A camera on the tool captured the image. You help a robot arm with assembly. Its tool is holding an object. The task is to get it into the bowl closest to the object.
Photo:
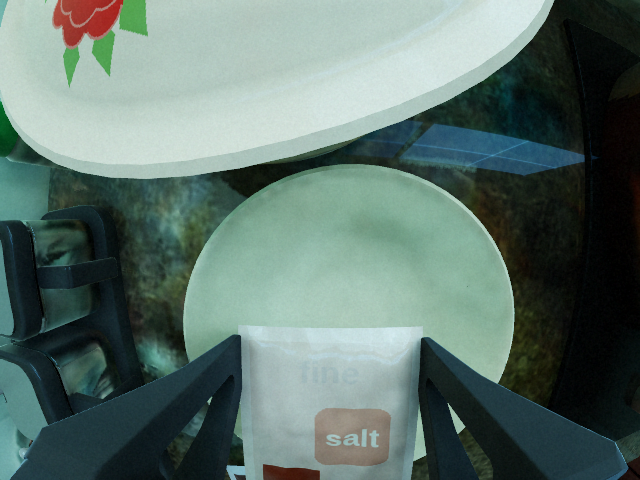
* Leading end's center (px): [328, 422]
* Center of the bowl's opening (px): [352, 350]
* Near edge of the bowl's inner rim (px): [345, 170]
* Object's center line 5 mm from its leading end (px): [328, 427]
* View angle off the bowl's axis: 24°
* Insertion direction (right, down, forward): [0.05, -0.06, 1.00]
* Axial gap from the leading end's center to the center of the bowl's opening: 33.8 mm
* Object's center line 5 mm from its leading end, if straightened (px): [328, 430]
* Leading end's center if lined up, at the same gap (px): [357, 388]
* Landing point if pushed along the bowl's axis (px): [330, 378]
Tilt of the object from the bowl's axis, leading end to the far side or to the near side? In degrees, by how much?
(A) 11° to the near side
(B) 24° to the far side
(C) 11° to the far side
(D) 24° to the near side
C
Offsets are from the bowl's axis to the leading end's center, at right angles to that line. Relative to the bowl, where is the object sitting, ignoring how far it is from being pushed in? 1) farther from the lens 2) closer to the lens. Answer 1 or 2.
1
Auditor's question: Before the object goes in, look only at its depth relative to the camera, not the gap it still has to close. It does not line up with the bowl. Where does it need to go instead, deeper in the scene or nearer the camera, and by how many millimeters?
Nearer the camera, 14.2 mm
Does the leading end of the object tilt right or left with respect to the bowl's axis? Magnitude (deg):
1° left
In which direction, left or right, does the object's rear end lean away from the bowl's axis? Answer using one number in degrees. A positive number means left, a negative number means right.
-1
